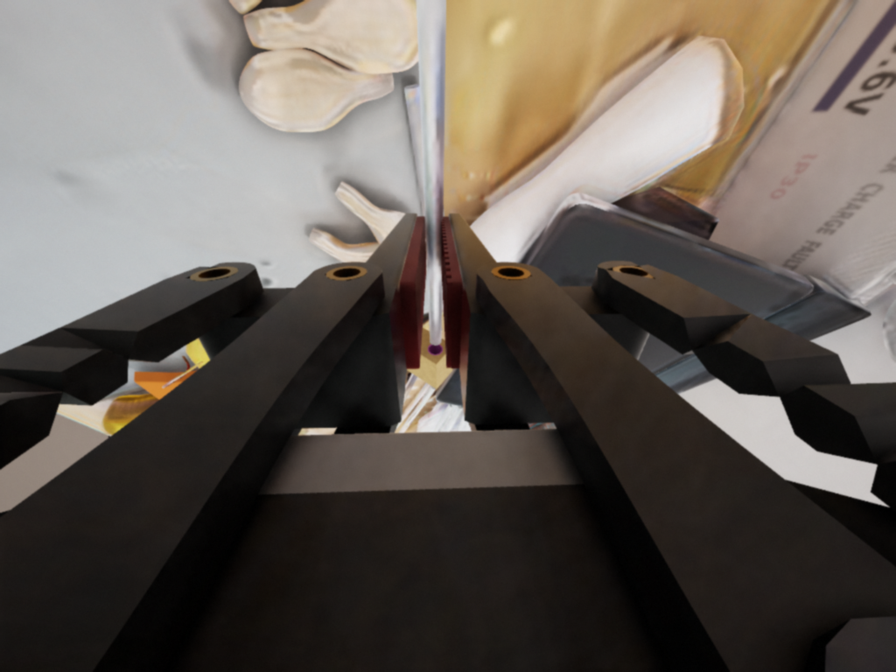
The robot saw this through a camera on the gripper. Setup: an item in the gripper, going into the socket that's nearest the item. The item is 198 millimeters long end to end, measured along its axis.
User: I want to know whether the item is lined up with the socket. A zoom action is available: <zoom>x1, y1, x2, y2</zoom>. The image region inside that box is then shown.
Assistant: <zoom>380, 300, 480, 400</zoom>
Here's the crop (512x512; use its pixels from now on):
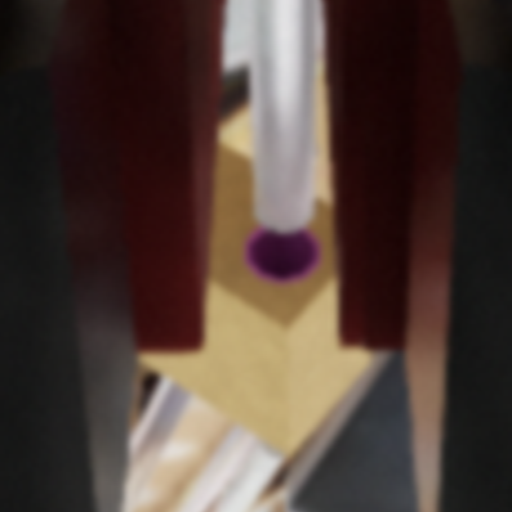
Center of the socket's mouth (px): (282, 252)
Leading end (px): (284, 209)
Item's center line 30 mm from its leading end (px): (282, 32)
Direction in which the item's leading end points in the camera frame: [-0.03, 0.60, 0.80]
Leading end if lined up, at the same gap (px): (281, 193)
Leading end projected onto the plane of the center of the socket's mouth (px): (285, 267)
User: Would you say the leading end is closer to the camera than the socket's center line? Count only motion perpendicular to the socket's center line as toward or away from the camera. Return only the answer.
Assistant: Yes
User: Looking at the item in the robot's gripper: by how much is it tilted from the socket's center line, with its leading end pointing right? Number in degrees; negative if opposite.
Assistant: 0
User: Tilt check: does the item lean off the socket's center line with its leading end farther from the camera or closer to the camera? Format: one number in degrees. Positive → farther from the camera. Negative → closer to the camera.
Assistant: 4
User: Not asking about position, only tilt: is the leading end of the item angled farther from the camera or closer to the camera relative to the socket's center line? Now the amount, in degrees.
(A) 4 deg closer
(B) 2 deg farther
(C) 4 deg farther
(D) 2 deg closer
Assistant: C
